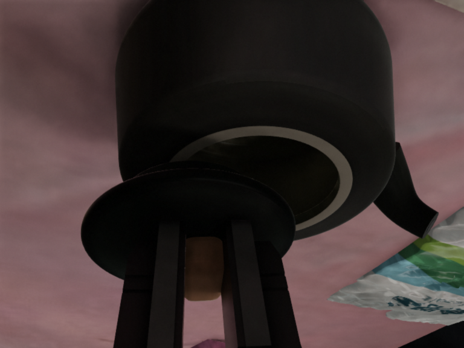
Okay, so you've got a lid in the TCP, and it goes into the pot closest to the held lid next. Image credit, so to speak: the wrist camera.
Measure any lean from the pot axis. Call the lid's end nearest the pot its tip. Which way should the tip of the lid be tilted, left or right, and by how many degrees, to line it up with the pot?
Right, 4 degrees

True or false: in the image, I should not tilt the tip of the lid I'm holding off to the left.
True

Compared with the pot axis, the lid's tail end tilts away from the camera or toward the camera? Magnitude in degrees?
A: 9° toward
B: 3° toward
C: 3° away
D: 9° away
B

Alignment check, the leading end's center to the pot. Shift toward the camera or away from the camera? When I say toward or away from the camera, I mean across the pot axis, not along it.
toward

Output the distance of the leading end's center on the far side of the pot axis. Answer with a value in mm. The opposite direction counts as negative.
1.3

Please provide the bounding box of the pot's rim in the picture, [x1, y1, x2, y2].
[173, 135, 340, 232]

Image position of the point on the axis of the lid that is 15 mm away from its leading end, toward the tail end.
[190, 249]

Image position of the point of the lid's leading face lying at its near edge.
[186, 159]

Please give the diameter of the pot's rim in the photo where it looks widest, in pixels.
167

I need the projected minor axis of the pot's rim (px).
95

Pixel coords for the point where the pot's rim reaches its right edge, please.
[338, 192]

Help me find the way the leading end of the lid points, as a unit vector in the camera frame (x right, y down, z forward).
[-0.07, -0.77, 0.64]

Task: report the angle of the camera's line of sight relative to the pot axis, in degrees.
55

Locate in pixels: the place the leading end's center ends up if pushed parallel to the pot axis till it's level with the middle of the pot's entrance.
[191, 192]

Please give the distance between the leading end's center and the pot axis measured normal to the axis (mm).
20.2
